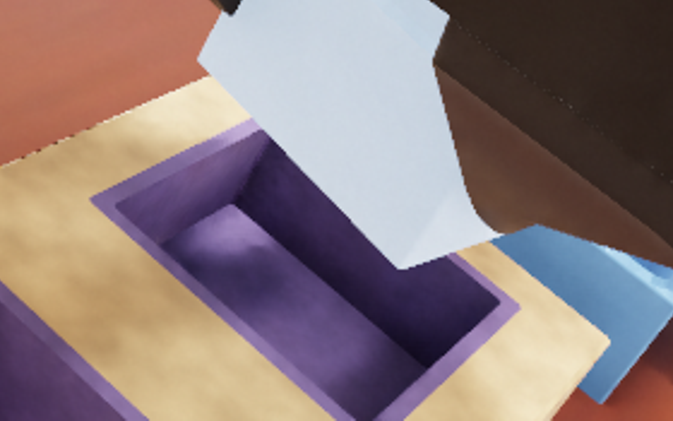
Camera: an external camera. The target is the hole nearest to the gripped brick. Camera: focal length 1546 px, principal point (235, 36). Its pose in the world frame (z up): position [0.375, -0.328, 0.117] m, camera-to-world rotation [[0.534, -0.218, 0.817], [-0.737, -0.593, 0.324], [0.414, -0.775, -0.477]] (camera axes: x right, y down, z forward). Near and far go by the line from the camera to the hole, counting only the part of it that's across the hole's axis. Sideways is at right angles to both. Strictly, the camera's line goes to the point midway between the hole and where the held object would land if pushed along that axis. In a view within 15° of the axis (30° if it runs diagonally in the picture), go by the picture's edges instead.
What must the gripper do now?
Roll the gripped brick 12° counterclockwise, as seen from its top. Then guide it straight in.
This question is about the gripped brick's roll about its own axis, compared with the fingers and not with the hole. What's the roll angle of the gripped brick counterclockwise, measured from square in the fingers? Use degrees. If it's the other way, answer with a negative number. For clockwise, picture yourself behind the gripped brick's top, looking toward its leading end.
-11
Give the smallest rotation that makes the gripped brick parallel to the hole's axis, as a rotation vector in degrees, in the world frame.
[0, 0, 0]
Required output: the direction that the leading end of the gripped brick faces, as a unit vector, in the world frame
[0.00, -0.01, -1.00]
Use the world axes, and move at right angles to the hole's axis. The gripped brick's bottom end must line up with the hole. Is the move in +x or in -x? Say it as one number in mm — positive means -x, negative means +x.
-0.1
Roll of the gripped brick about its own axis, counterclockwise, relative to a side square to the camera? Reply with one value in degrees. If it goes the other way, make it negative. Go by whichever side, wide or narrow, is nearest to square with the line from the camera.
-26
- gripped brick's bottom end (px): (387, 137)
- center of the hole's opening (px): (316, 256)
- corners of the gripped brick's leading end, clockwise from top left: (194, 59), (378, 31), (571, 212), (399, 271)
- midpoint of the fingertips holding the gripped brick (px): (403, 81)
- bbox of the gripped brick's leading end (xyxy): [194, 31, 571, 271]
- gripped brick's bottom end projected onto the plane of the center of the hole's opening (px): (314, 255)
